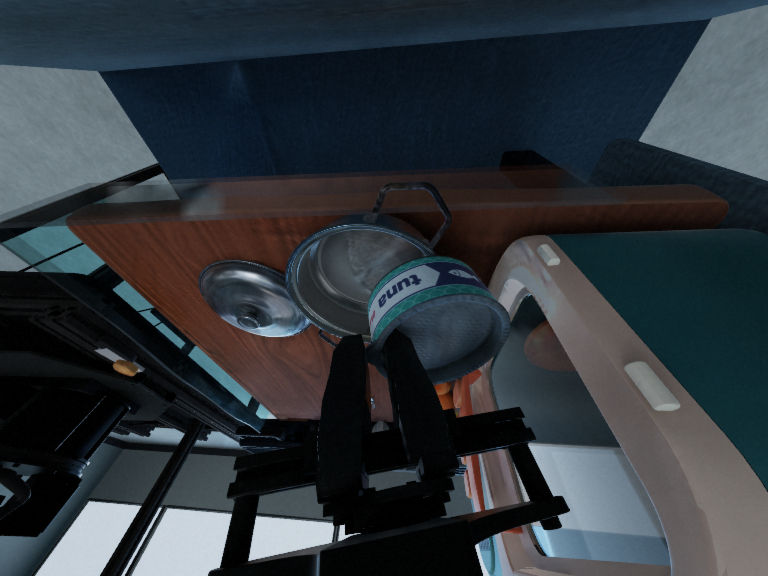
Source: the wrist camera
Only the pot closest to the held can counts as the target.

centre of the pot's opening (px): (367, 298)
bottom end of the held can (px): (423, 303)
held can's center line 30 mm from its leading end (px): (441, 345)
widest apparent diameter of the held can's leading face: 114 px
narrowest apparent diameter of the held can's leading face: 81 px
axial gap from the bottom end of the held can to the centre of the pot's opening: 8 mm
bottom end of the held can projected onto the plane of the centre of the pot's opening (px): (422, 294)
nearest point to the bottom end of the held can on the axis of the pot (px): (366, 307)
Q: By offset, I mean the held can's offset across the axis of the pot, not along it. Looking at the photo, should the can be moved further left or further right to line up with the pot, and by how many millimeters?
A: Further left, 33 mm
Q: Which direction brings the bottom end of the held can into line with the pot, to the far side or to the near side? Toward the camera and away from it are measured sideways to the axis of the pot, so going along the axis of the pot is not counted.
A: far side
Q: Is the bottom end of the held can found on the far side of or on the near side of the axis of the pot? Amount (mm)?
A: near side, 5 mm
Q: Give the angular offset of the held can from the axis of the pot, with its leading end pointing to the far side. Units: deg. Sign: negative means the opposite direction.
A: 5
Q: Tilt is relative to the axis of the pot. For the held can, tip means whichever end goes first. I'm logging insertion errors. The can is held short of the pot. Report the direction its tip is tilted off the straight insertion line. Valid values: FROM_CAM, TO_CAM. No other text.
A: FROM_CAM
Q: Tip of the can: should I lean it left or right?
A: Right.
